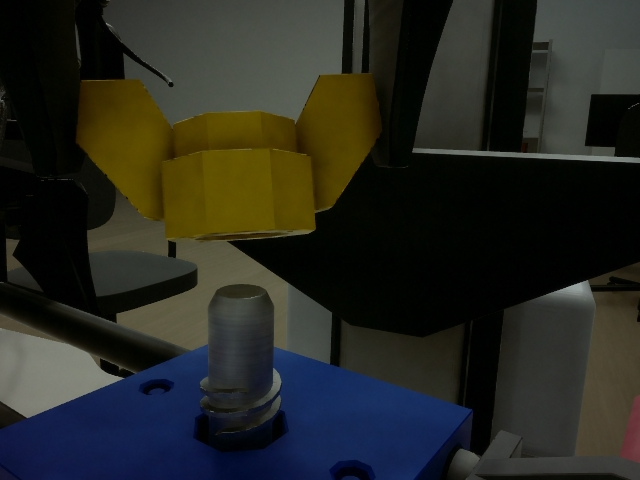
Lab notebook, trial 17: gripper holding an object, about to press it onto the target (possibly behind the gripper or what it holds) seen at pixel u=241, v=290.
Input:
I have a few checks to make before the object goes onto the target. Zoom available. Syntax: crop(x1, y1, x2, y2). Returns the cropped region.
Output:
crop(120, 0, 460, 340)
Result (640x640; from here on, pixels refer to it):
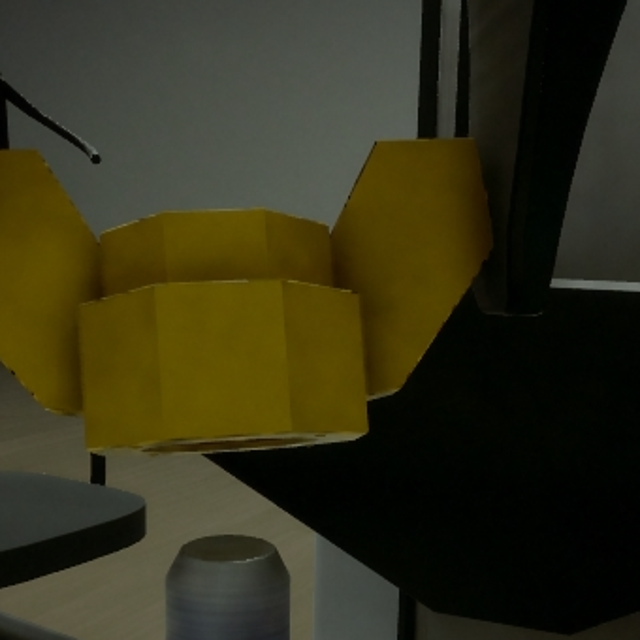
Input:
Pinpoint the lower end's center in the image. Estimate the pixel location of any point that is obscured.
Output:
(230, 447)
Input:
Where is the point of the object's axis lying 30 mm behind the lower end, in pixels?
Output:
(215, 216)
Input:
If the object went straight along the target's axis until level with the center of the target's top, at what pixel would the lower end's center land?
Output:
(230, 540)
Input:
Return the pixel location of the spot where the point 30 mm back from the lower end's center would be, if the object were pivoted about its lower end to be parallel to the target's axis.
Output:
(231, 207)
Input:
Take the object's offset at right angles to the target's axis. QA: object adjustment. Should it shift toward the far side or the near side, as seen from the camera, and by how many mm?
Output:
Near side, 2.9 mm
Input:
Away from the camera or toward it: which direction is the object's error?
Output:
Away from the camera.
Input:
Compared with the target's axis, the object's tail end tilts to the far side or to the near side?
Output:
Far side
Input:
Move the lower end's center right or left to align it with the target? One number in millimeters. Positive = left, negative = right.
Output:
0.2
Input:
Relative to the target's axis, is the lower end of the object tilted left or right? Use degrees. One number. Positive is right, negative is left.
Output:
4
